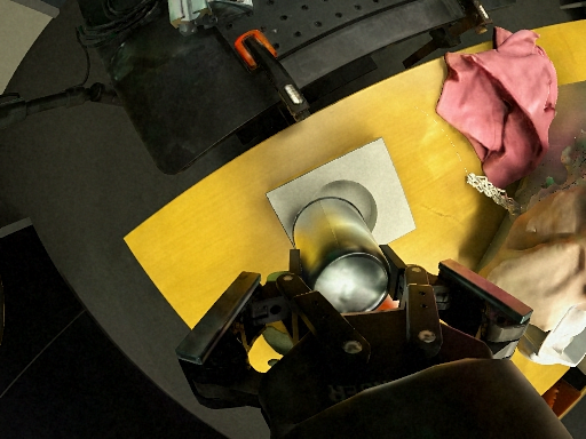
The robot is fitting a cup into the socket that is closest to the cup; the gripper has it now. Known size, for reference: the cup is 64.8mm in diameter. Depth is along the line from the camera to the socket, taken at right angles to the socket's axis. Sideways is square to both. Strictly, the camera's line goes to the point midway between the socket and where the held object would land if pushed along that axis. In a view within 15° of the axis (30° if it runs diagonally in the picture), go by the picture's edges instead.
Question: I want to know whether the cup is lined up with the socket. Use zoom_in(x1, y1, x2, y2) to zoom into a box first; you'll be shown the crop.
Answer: zoom_in(210, 130, 410, 330)
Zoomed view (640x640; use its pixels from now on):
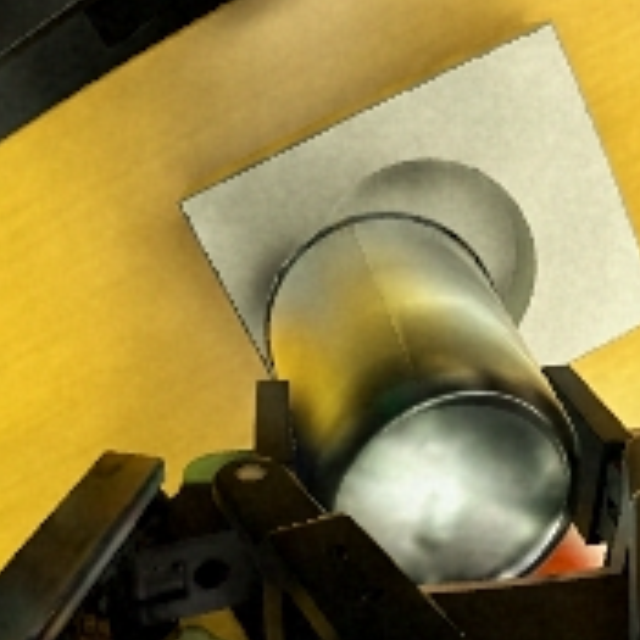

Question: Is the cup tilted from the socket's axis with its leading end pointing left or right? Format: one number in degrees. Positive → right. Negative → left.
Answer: +1

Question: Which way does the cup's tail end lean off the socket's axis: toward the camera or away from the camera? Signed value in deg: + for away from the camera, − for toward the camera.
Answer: +1

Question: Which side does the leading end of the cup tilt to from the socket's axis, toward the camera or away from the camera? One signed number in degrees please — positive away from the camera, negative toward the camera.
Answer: -1

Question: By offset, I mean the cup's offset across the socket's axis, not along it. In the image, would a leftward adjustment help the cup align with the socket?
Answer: No

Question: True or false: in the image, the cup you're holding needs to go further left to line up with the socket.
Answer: False
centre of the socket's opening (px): (426, 274)
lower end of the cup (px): (382, 327)
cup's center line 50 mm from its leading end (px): (414, 405)
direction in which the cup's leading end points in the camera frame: [0.00, -0.29, 0.96]

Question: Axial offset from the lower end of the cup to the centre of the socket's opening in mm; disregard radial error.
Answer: Hard to tell at this size: probably 17 to 42 mm. A closer look would settle it.
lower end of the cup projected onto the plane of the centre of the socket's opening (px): (371, 302)
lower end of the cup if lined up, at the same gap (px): (442, 296)
